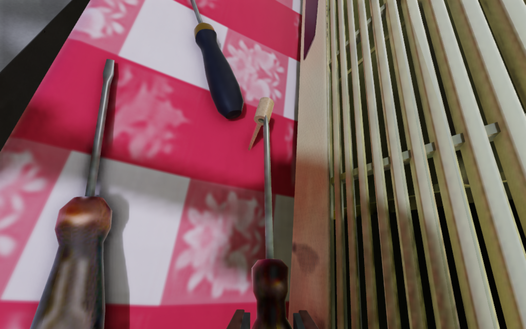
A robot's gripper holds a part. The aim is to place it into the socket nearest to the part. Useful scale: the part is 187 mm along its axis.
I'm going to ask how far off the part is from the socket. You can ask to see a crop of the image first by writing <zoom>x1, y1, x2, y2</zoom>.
<zoom>220, 70, 320, 170</zoom>
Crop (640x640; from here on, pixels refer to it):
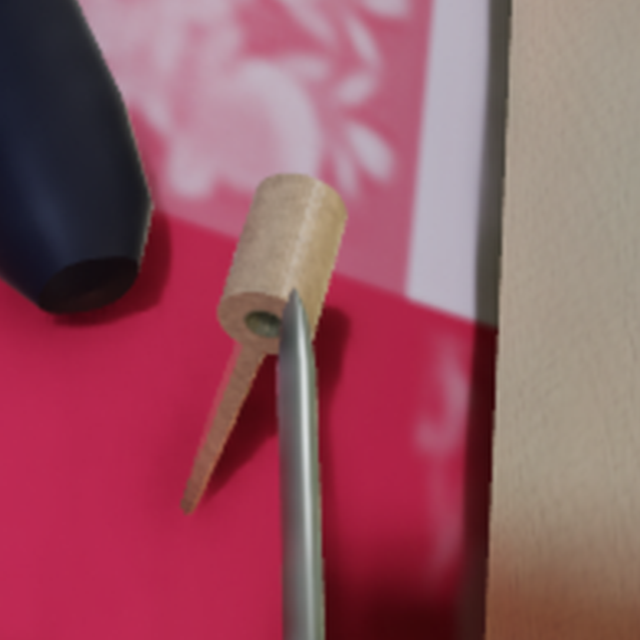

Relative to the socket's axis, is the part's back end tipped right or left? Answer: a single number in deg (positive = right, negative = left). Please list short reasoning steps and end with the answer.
Leading end at (294, 289)
30 mm back along its center line: (300, 502)
If it were straight, that would be at (233, 496)
The difference has a component of 65.4 px right
At about 8.83 px/mm, that's 65.4 / 8.83 = 7.4 mm
Its back end leans asin(7.4 / 30) = 14° that way, so its leading end points left
=> +14

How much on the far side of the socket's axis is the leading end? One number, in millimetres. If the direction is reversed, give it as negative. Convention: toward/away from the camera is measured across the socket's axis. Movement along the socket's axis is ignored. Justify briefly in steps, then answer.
Leading end at (294, 289), socket at (265, 324)
Gap along the axis ≈ 0.2 mm
Pushed straight in, it lands at (294, 287)
Its miss has a component of 43.4 px towards the camera
Scale that way ≈ 4.81 px/mm
Offset = 43.4 / 4.81 = 9.0 mm
=> -9.0

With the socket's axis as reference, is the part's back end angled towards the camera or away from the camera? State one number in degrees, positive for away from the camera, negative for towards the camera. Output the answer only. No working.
-3

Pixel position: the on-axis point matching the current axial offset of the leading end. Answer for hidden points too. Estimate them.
(264, 325)
